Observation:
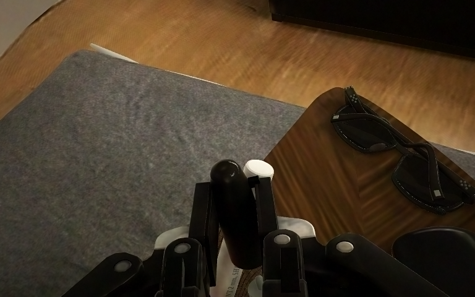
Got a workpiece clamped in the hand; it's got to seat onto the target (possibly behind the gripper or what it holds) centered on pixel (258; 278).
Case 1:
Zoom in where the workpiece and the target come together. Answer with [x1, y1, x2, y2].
[200, 197, 300, 297]
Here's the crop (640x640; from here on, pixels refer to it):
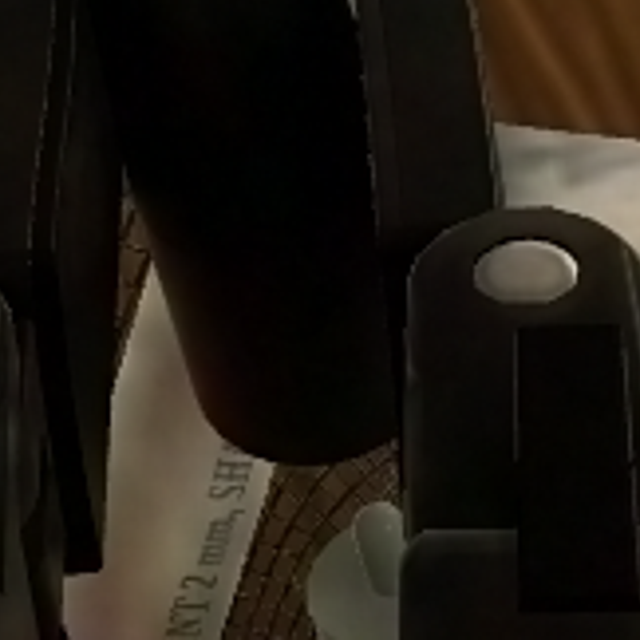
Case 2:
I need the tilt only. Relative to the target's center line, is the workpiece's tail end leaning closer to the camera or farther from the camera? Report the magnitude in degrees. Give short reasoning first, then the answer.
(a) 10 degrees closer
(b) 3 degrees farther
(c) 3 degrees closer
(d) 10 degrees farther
If it were straight, the workpiece would be seen about 30° from end-on
It's seen about 40° from end-on
Its tail end leans 40 - 30 = 10° farther from the camera, so its lower end points closer to the camera
Final answer: d
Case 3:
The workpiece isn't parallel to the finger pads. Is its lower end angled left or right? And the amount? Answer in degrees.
right, 6 degrees
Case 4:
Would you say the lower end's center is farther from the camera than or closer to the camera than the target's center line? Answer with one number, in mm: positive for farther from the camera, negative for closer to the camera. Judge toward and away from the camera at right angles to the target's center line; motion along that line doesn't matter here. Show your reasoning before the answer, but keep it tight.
Lower end at (322, 357), target at (376, 519)
Gap along the axis ≈ 24.9 mm
Pushed straight on, it lands at (378, 517)
Its miss has a component of 1.0 px farther from the camera
Scale that way ≈ 12.12 px/mm
Offset = 1.0 / 12.12 = 0.1 mm
Final answer: 0.1
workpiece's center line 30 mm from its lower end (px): (233, 63)
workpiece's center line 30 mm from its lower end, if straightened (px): (241, 123)
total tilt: 9 degrees
